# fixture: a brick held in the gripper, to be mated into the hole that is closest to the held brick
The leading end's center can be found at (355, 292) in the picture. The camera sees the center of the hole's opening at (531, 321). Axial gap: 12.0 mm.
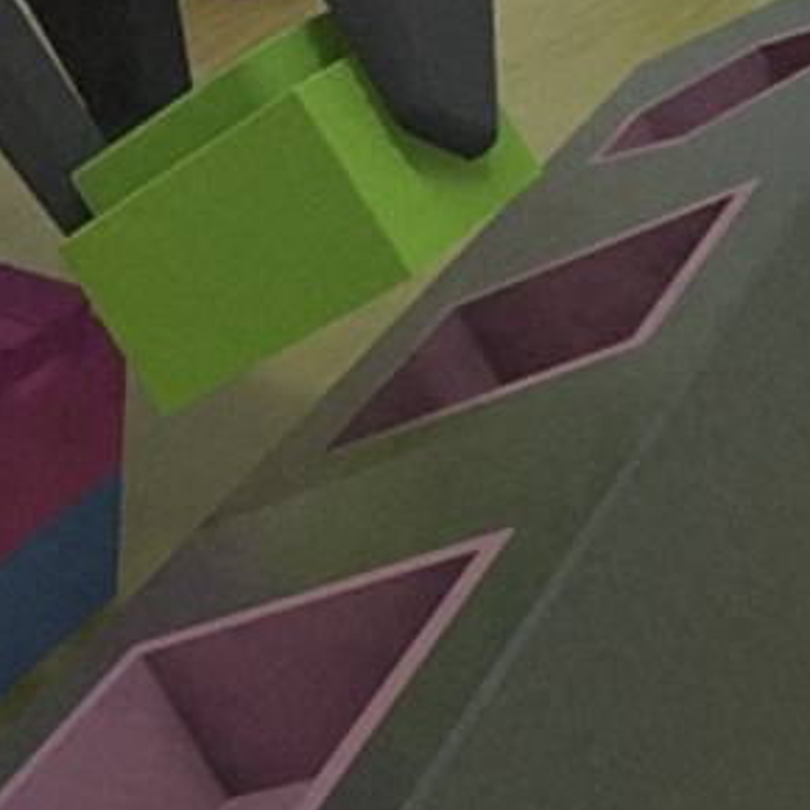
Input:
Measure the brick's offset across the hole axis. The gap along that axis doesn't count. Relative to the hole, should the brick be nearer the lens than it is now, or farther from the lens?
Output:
Farther
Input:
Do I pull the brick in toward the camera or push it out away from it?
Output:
Push it out away from the camera, 5 mm.
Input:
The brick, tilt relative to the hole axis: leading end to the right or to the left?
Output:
Right
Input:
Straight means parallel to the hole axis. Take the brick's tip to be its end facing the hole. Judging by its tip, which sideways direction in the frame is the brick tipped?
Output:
Right
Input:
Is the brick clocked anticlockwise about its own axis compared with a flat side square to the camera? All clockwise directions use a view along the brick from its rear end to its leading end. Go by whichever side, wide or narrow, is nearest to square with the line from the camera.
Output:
No
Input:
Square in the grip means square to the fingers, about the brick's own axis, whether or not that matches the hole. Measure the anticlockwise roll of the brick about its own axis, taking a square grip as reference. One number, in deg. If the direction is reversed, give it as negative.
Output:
-9
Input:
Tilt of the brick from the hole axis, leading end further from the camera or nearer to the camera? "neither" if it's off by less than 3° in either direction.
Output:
Nearer
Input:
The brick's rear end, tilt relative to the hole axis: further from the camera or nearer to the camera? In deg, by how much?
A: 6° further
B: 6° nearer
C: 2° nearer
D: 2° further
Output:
A
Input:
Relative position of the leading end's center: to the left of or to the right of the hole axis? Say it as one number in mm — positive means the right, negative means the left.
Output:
-13
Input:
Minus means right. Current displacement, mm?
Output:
13 mm
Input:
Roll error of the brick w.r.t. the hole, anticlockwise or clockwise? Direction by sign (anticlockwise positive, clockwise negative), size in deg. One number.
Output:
2
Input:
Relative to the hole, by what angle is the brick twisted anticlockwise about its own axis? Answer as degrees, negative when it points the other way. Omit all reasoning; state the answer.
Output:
2
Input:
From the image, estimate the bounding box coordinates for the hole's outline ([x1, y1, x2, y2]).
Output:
[320, 192, 737, 454]
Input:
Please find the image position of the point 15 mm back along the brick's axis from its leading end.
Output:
(272, 161)
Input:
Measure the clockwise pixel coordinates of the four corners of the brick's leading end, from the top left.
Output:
(161, 417), (309, 305), (545, 170), (414, 276)
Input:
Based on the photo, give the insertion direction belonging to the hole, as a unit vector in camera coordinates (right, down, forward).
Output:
[0.51, 0.86, 0.08]
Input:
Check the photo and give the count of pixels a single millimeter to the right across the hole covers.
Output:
10.3
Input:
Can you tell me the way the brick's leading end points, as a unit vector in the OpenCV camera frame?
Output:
[0.53, 0.85, -0.03]
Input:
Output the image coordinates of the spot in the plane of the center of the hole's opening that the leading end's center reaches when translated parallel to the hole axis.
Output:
(417, 398)
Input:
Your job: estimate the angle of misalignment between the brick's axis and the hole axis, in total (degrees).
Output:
7
